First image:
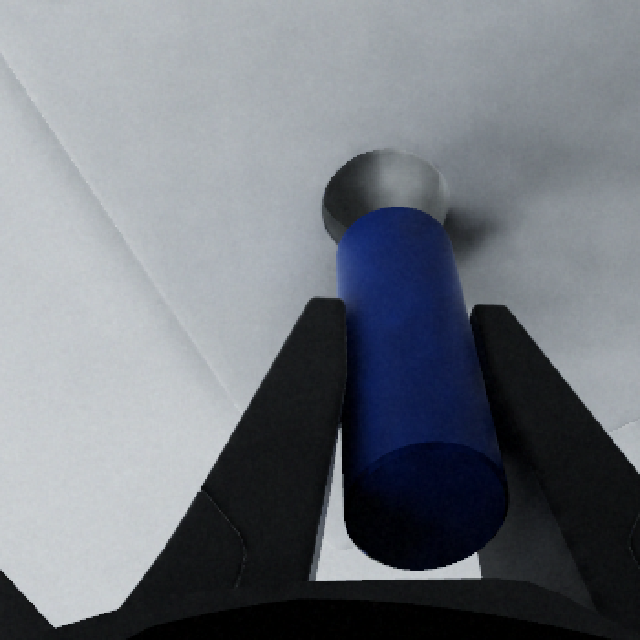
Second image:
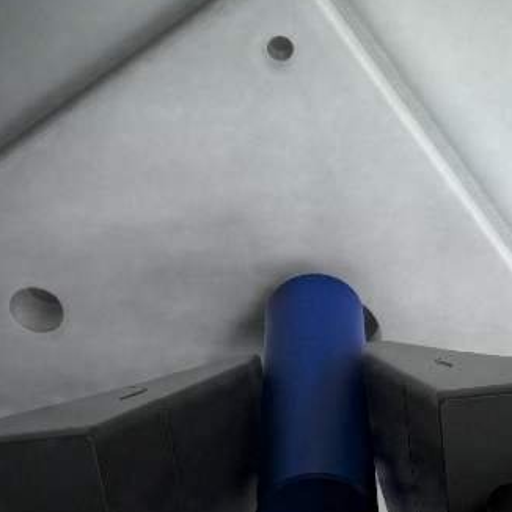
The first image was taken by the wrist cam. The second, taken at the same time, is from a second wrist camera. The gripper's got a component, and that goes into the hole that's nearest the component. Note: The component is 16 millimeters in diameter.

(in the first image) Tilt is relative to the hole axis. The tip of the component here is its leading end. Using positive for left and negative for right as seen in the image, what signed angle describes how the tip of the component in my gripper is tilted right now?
-3°
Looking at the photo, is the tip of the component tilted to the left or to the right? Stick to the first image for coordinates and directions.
To the right.
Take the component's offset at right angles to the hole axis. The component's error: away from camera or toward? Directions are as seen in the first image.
Away from the camera.
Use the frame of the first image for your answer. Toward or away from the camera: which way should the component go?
Toward the camera
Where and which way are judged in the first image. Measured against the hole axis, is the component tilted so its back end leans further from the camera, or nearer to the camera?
Nearer
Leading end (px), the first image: (394, 256)
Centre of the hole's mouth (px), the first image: (386, 206)
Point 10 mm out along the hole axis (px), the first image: (395, 243)
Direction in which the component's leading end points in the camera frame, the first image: [-0.17, -0.41, 0.90]
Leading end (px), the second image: (314, 313)
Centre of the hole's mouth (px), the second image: (329, 337)
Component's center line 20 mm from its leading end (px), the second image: (315, 386)
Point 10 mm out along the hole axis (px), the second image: (326, 372)
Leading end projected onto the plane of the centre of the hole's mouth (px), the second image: (315, 306)
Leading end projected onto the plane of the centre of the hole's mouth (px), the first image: (392, 248)
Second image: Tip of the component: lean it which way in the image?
Right
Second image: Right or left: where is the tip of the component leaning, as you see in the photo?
left
